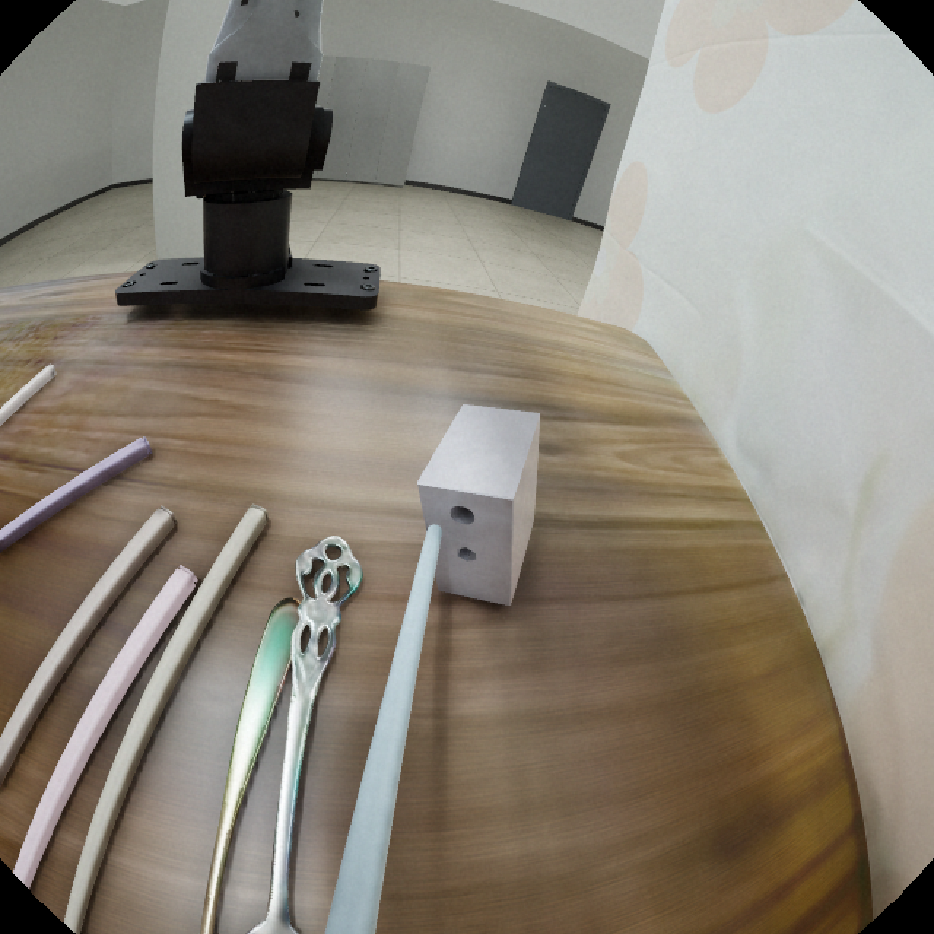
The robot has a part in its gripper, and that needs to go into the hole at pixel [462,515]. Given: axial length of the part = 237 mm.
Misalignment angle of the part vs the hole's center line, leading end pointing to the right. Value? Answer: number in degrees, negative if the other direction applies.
-7.7
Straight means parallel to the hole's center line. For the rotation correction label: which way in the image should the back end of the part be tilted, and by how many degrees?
Left, 7.7°
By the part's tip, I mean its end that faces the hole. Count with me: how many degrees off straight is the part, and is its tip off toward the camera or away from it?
19.4 degrees, away from the camera.
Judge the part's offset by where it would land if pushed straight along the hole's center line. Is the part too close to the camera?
No.
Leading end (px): (435, 529)
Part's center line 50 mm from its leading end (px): (403, 672)
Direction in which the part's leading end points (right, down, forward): [0.06, -0.42, 0.91]
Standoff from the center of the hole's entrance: 4.6 mm
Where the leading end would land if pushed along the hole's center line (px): (440, 517)
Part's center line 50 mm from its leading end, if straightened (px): (358, 689)
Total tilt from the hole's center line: 20.8 degrees
